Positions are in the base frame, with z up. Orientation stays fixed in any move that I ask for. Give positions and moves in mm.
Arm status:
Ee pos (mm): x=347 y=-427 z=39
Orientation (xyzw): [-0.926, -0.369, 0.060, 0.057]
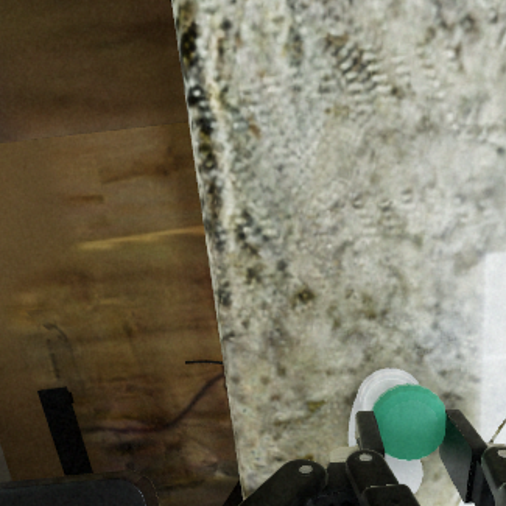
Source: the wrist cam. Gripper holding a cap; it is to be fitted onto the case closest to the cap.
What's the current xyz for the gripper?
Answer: x=347 y=-427 z=39
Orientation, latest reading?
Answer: [-0.926, -0.369, 0.060, 0.057]
